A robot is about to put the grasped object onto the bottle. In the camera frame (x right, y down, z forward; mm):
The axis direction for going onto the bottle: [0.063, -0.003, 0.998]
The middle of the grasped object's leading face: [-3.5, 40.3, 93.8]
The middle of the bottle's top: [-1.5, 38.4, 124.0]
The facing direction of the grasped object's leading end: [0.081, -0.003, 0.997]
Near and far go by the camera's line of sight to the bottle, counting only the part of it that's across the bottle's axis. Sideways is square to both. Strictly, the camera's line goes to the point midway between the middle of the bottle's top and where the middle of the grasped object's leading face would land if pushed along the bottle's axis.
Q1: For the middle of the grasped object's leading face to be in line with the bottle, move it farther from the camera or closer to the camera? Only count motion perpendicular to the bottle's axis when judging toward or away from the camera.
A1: Closer
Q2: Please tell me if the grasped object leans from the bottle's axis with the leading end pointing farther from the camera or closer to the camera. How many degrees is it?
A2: 0 degrees
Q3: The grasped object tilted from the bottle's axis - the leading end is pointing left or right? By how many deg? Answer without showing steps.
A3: Right, 1 degree
